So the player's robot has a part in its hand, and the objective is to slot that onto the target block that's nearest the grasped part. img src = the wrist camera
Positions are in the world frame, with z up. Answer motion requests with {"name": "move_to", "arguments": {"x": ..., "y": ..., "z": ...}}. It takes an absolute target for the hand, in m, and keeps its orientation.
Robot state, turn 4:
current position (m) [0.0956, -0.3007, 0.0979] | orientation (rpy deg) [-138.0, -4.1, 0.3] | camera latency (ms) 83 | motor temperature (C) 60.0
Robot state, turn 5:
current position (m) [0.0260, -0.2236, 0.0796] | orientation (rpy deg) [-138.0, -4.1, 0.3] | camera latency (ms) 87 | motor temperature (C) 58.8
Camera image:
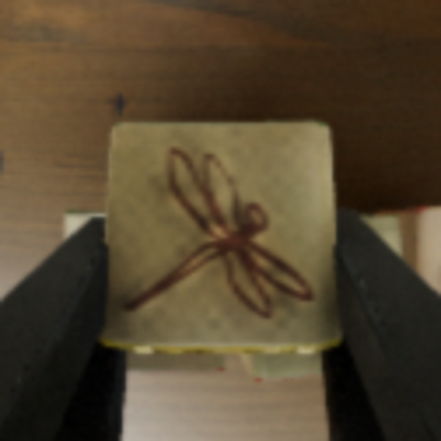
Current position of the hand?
[0.0260, -0.2236, 0.0796]
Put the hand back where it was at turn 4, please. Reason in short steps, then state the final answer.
Now at [0.0260, -0.2236, 0.0796]
Move by [0.0696, -0.0771, 0.0183]
x: 0.0260 + 0.0696 = 0.0956
y: -0.2236 - 0.0771 = -0.3007
z: 0.0796 + 0.0183 = 0.0979
Final answer: {"name": "move_to", "arguments": {"x": 0.0956, "y": -0.3007, "z": 0.0979}}
